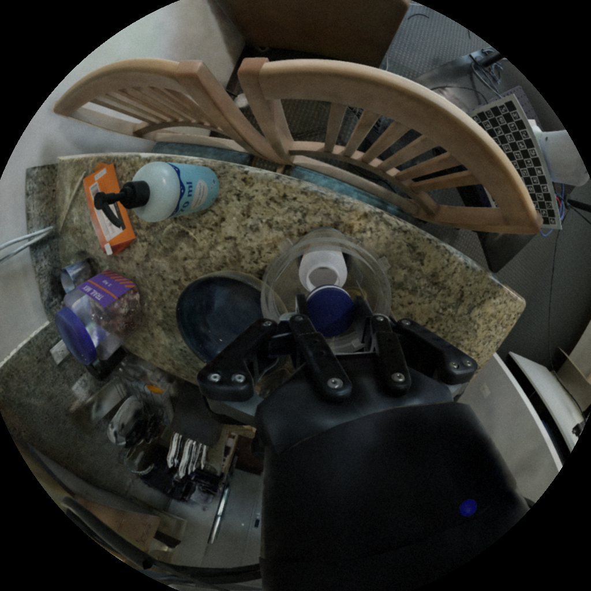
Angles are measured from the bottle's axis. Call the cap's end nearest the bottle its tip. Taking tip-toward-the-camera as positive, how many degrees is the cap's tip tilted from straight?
-10 degrees
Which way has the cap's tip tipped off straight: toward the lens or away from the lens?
Away from the lens, by 10°.
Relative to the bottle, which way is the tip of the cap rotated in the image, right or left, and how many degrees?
Left, 8 degrees
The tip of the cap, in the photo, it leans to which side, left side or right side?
left
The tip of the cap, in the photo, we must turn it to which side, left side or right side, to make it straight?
right
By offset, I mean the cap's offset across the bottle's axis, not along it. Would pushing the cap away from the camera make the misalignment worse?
Yes
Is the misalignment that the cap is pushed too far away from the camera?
Yes
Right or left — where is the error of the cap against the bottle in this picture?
Right
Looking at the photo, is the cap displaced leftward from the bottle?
No
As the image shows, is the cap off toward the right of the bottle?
Yes
